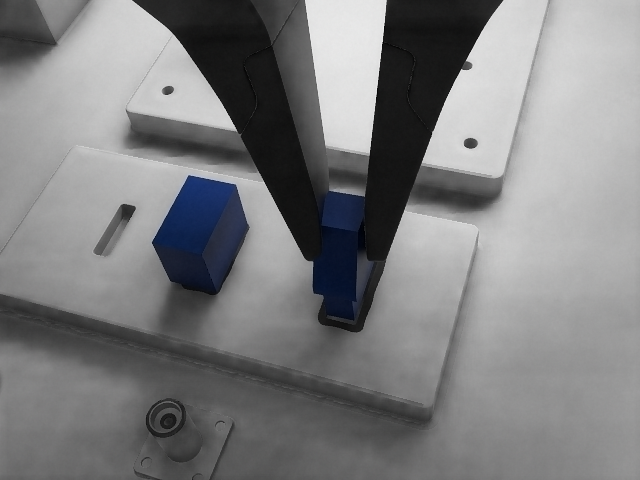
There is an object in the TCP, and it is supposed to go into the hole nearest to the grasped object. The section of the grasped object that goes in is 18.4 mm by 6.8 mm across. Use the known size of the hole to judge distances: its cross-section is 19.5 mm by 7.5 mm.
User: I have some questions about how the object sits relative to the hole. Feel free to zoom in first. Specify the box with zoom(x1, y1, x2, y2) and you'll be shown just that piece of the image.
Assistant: zoom(250, 200, 430, 380)
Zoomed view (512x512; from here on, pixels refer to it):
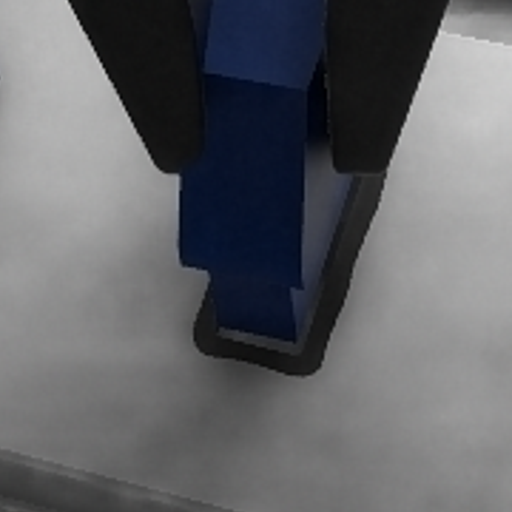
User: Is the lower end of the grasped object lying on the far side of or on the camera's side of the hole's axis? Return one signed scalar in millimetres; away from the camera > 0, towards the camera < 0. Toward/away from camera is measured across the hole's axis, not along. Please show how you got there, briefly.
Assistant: Lower end at (288, 244), hole at (292, 247)
Gap along the axis ≈ 0.8 mm
Pushed straight in, it lands at (288, 249)
Its miss has a component of 1.9 px towards the camera
Scale that way ≈ 10.23 px/mm
Offset = 1.9 / 10.23 = 0.2 mm
So: -0.2
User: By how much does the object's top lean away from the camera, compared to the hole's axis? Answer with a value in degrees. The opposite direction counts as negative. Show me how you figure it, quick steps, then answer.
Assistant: If it were straight, the object would be seen about 32° from end-on
It's seen about 36° from end-on
Its top leans 36 - 32 = 4° away from the camera, so its lower end points towards the camera
So: +4
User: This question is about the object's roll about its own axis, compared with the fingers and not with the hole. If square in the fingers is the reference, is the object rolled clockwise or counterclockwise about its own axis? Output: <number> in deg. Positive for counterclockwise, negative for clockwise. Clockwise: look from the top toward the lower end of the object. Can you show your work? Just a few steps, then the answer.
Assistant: Across its lower end, its midline runs from (249, 236) to (327, 252)
Square in the fingers, that would run from (247, 243) to (329, 245)
So it's rolled about 12° clockwise
So: -12
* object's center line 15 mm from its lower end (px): (275, 129)
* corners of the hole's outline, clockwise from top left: (284, 144), (368, 163), (301, 357), (212, 335)
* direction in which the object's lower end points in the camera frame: [0.10, 0.64, 0.76]
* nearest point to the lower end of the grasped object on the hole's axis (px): (291, 242)
